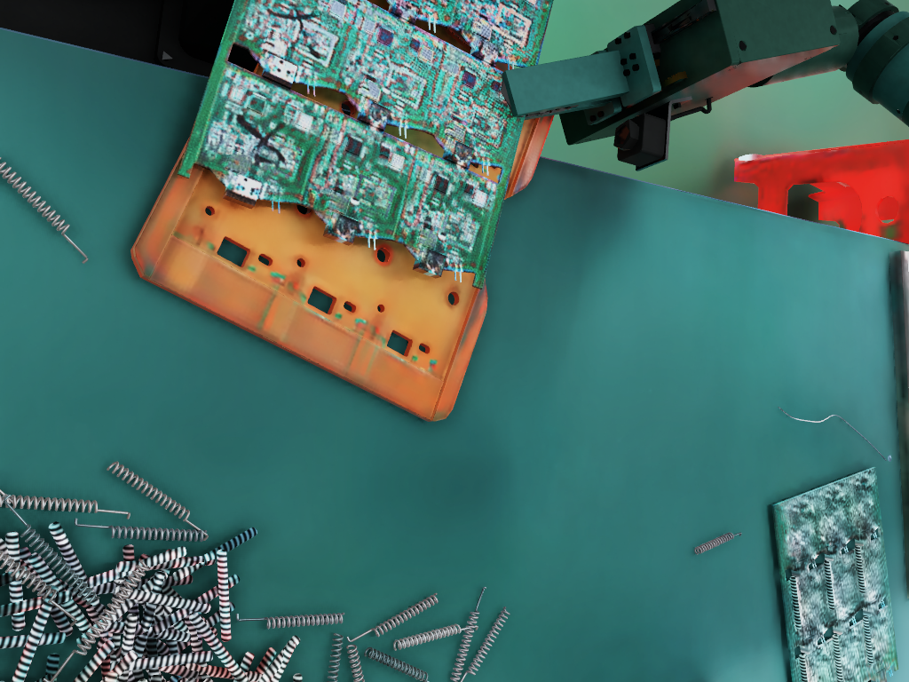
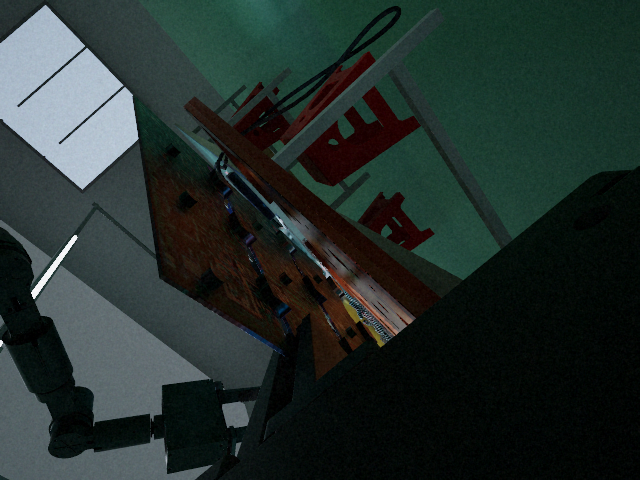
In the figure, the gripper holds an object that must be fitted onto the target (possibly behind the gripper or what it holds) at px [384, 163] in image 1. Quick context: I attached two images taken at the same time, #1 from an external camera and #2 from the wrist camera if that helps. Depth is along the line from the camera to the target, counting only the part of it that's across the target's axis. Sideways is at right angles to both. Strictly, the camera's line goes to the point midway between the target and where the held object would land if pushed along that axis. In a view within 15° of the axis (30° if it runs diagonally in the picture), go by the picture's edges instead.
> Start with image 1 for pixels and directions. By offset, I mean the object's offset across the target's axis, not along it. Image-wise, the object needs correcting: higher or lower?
Lower
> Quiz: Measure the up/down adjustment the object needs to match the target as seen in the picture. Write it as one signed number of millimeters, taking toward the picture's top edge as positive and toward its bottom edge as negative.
-28 mm
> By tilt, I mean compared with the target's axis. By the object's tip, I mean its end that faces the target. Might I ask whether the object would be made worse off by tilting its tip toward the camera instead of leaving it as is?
No
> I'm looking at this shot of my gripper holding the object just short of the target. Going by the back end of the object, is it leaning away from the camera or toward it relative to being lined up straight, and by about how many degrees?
Toward the camera, 8°
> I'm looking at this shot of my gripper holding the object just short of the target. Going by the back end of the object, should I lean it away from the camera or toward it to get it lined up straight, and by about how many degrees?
Away from the camera, 8°
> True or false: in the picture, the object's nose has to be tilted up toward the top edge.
True
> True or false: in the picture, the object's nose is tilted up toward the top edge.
False
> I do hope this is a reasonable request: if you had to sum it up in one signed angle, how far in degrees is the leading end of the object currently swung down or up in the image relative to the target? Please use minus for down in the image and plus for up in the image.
-4°
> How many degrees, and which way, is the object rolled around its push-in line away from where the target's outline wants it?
8° counterclockwise.
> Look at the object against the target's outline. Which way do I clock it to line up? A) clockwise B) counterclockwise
A
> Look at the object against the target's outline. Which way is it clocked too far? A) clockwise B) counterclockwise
B
